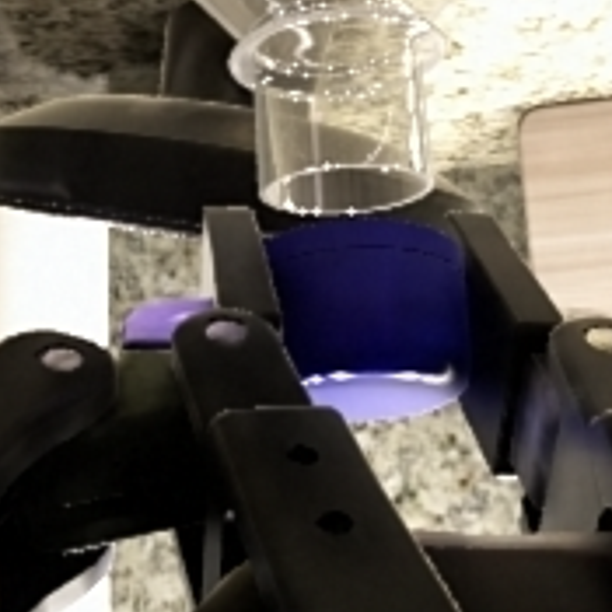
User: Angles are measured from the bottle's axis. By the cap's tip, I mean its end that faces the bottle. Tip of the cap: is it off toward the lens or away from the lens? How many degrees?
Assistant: Away from the lens, 9°
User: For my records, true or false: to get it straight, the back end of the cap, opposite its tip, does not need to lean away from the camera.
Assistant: False
